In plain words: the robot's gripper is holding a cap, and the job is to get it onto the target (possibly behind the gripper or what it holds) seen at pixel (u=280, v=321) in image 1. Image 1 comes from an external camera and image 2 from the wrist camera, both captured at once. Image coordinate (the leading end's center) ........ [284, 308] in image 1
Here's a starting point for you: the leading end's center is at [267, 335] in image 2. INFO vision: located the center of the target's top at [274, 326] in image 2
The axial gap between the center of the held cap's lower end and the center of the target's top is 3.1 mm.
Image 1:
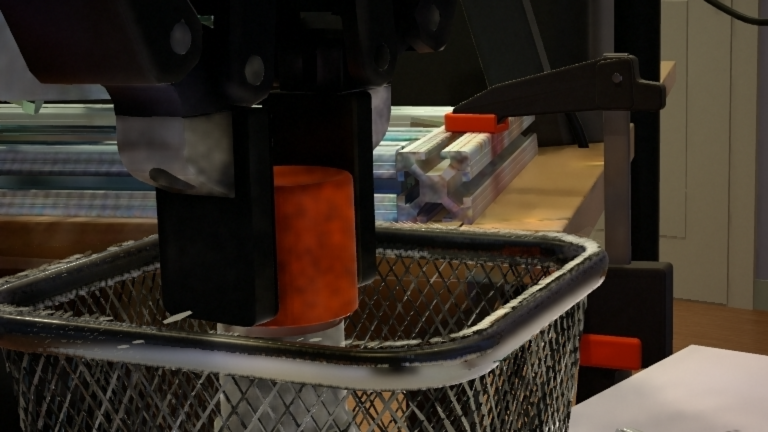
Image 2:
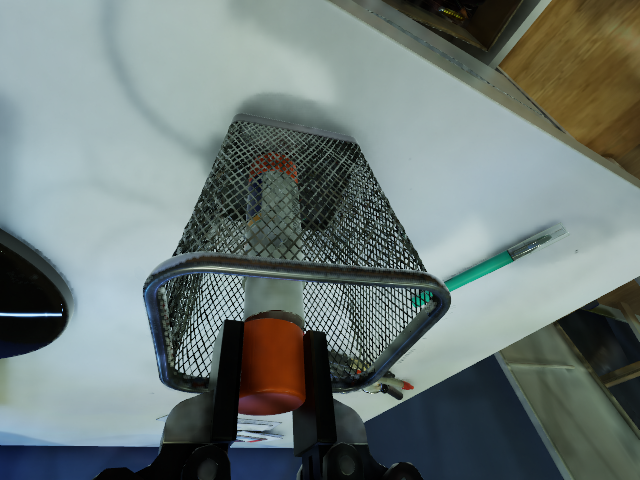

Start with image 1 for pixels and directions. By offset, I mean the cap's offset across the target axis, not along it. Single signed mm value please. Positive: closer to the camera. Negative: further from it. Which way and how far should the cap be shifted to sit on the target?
-3.0
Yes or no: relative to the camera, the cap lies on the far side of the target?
No
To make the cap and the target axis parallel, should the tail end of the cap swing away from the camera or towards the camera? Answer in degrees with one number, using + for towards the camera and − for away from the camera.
-1
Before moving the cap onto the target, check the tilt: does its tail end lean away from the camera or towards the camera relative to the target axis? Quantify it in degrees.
Towards, 1°
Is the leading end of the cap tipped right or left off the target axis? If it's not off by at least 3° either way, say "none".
none
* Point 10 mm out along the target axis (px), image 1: [278, 269]
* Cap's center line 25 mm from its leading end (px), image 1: [279, 176]
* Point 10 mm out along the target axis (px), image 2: [274, 350]
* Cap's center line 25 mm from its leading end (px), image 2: [266, 404]
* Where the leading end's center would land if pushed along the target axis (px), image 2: [267, 328]
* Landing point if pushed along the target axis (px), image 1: [285, 324]
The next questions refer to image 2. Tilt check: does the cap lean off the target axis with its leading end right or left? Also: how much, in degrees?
Right, 1°
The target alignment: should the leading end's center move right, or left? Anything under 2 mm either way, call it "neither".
Right
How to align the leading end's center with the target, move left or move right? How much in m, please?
Right, 0.0025 m
